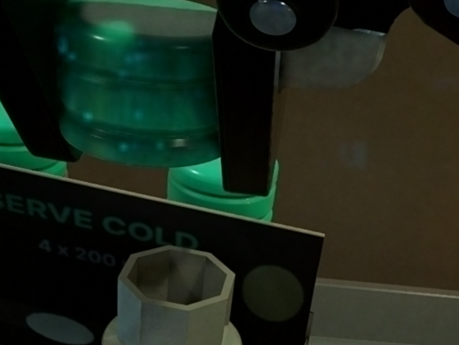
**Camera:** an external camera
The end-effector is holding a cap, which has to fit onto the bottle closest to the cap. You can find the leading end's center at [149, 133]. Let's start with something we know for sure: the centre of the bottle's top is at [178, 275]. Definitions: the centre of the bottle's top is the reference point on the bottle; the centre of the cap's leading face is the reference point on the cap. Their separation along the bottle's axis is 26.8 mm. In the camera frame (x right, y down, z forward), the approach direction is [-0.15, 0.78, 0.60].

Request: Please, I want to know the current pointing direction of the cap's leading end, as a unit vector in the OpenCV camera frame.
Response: [-0.15, 0.79, 0.59]

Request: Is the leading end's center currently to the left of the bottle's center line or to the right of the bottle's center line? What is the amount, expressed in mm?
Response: left, 6 mm

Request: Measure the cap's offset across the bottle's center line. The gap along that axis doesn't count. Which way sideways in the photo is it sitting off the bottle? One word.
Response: left

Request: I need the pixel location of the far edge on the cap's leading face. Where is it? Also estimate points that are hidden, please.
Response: [152, 103]

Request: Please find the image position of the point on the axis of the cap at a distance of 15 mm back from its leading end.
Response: [152, 28]

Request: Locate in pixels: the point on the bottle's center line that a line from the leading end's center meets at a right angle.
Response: [187, 130]

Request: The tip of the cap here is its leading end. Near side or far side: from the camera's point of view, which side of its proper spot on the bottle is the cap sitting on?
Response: Near side

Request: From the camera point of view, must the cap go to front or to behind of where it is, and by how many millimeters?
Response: To behind, 3 mm
